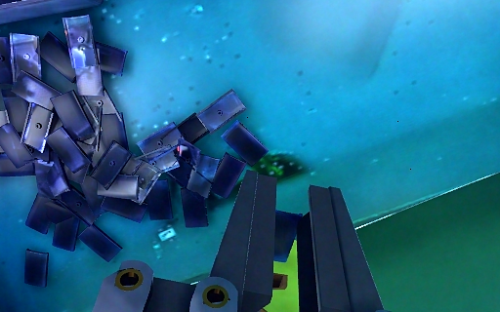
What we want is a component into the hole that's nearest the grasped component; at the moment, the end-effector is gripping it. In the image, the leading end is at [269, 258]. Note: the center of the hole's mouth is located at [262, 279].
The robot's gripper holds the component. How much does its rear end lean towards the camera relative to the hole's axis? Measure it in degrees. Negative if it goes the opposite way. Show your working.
Leading end at [269, 258]
20 mm back along its center line: [279, 225]
If it were straight, that would be at [276, 233]
The difference has a component of 8.6 px away from the camera
At about 1.96 px/mm, that's 8.6 / 1.96 = 4.4 mm
Its rear end leans asin(4.4 / 20) = 13° that way, so its leading end points towards the camera
Answer: -13
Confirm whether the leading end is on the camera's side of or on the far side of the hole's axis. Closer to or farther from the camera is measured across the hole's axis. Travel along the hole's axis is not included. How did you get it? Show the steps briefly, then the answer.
Leading end at [269, 258], hole at [262, 279]
Gap along the axis ≈ 11.9 mm
Pushed straight in, it lands at [265, 271]
Its miss has a component of 8.2 px away from the camera
Scale that way ≈ 1.96 px/mm
Offset = 8.2 / 1.96 = 4.2 mm
Answer: far side
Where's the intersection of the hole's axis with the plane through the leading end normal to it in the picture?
[266, 266]
